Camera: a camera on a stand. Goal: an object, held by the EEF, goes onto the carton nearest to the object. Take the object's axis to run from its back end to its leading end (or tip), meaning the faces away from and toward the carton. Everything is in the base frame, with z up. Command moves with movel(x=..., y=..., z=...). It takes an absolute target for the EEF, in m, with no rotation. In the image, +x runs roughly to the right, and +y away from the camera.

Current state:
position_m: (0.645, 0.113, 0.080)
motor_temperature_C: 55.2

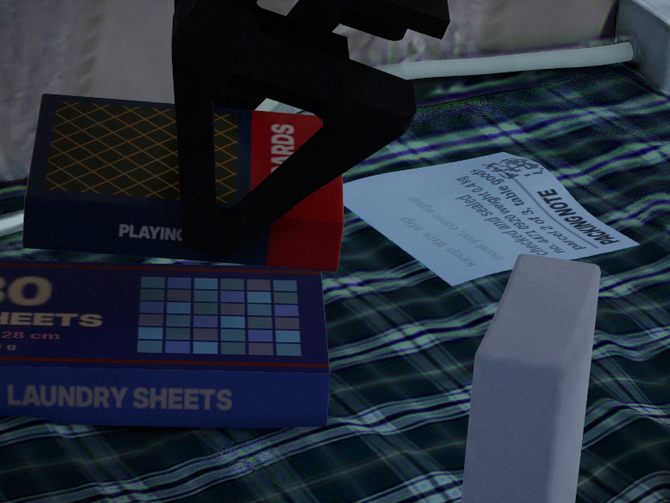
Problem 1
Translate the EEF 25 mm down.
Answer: movel(x=0.645, y=0.113, z=0.055)
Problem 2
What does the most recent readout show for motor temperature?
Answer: 55.2 C
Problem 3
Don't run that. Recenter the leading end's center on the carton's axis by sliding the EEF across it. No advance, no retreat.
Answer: movel(x=0.631, y=0.099, z=0.080)
